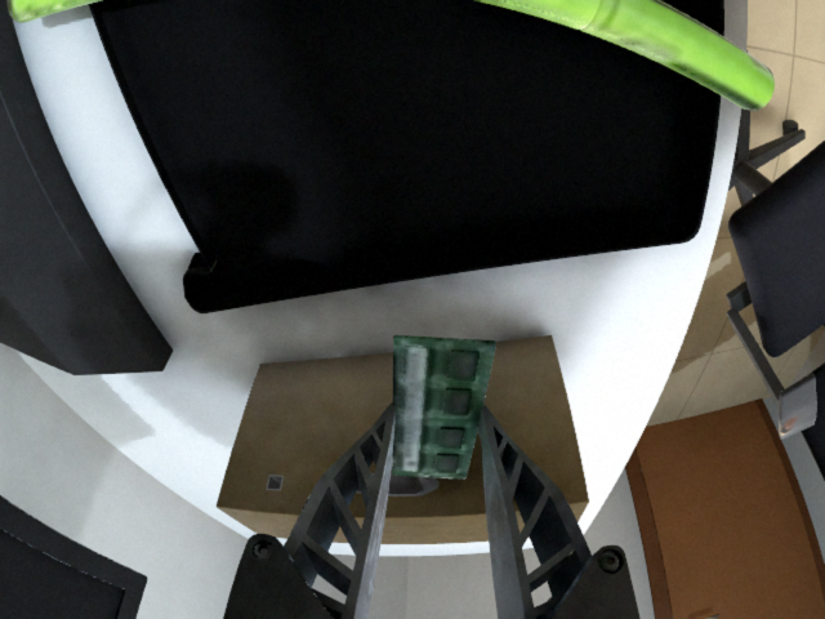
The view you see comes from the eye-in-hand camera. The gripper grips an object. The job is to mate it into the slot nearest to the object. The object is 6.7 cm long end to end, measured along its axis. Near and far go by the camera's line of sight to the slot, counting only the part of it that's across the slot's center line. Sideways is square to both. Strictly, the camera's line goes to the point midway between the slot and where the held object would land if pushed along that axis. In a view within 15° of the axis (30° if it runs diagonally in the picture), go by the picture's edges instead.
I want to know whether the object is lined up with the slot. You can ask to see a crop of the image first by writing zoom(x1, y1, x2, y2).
zoom(250, 290, 550, 590)
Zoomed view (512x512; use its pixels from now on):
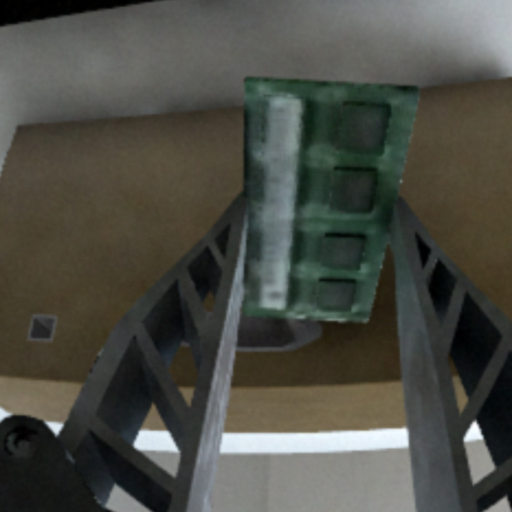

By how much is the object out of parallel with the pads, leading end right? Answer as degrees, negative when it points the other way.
-0.8

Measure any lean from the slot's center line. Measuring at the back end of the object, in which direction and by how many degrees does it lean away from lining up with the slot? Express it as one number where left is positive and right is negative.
-16.0°

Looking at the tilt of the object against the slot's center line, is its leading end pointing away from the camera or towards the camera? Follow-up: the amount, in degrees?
3.5° towards

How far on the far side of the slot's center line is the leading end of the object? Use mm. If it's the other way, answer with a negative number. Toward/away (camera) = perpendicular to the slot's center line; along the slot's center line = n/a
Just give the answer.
-12
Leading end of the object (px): (305, 318)
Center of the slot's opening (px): (238, 331)
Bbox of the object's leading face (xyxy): [241, 312, 367, 322]
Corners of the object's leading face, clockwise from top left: (242, 312), (367, 318), (367, 322), (241, 316)
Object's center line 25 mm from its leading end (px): (313, 250)
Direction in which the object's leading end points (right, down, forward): [-0.04, 0.84, 0.54]
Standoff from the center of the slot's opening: 14 mm
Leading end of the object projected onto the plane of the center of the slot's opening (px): (314, 340)
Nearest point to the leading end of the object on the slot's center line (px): (224, 308)
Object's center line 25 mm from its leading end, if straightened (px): (285, 268)
